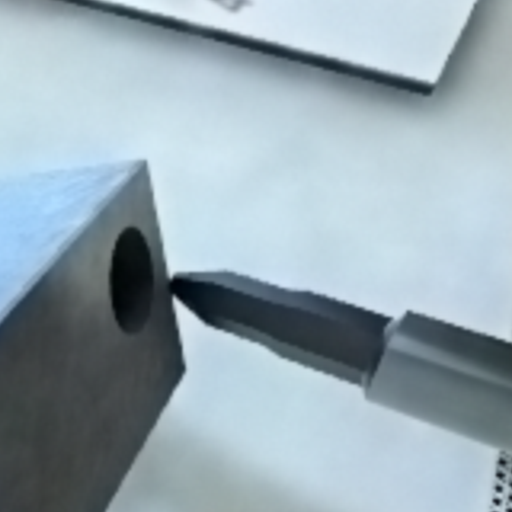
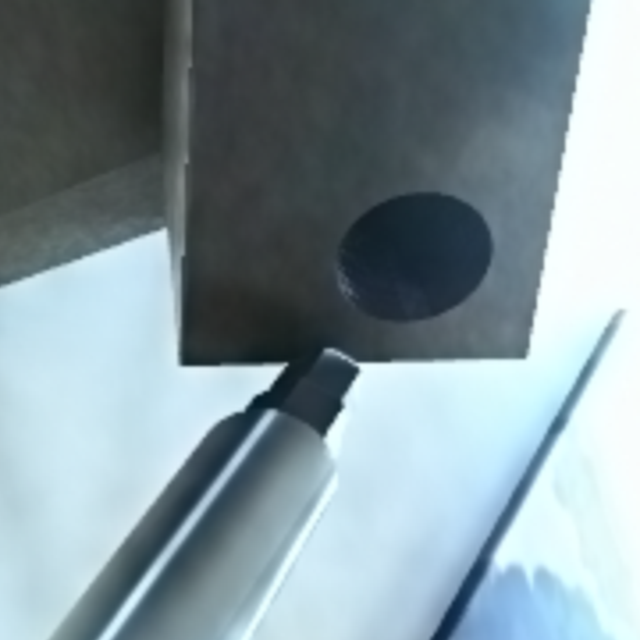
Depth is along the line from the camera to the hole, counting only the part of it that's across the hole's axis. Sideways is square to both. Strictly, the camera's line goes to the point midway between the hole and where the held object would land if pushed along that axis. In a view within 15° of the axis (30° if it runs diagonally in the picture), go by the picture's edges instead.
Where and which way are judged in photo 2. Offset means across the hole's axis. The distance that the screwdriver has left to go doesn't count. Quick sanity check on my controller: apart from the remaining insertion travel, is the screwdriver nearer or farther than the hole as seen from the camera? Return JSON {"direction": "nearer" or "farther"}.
{"direction": "farther"}
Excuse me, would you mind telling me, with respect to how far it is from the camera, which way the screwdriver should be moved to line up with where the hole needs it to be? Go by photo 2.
Nearer the camera
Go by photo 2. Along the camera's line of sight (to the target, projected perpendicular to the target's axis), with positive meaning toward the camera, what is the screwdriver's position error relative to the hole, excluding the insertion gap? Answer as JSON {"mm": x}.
{"mm": -6.4}
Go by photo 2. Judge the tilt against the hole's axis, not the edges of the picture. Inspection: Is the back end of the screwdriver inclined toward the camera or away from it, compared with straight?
The back end is inclined 15° toward the camera.
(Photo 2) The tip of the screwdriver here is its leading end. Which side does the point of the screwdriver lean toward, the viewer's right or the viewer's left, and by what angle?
The viewer's right, 15°
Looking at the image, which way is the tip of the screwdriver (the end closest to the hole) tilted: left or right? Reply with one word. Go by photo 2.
right
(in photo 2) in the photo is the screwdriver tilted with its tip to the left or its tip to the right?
right
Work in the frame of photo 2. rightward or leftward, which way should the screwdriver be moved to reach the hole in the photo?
rightward
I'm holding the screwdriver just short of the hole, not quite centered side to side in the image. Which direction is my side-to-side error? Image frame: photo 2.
Leftward.
